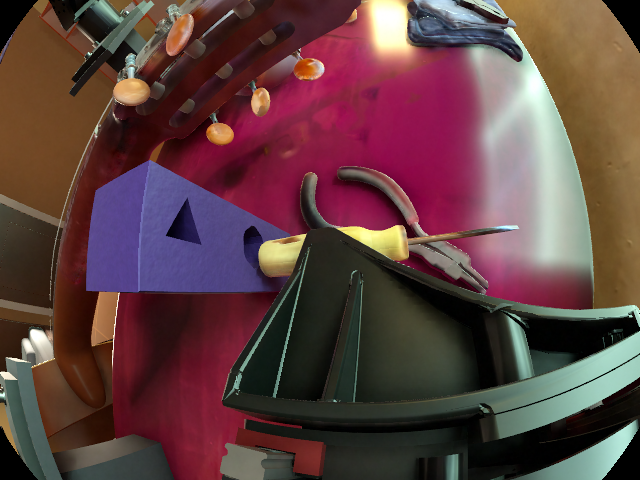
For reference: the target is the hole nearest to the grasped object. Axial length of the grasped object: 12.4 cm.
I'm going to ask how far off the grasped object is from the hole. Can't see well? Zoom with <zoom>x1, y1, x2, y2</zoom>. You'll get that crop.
<zoom>190, 190, 380, 380</zoom>
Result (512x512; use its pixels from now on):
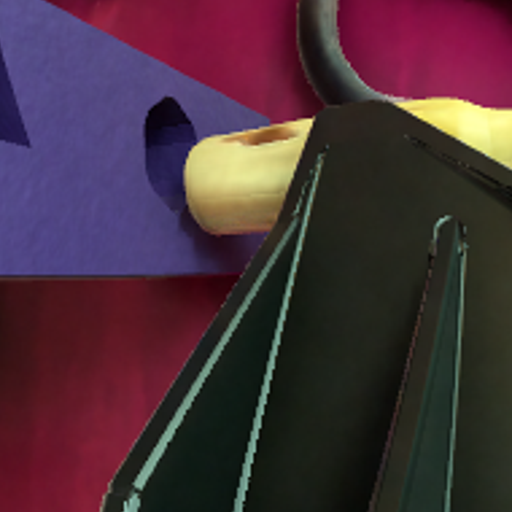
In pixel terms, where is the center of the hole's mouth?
(173, 153)
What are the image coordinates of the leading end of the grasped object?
(203, 187)
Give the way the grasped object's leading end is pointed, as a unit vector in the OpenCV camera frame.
[-0.97, 0.13, 0.23]
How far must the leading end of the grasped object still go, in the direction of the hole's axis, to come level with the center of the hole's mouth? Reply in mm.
3 mm
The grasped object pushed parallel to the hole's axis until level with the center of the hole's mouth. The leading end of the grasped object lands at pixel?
(187, 188)
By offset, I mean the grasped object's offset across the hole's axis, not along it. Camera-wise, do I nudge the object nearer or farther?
nearer
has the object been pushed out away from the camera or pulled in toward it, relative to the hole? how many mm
pushed out away from the camera, 4 mm
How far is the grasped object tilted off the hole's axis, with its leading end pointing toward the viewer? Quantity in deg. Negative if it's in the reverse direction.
+1
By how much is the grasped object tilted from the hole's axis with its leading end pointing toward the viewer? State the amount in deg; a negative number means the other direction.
+1
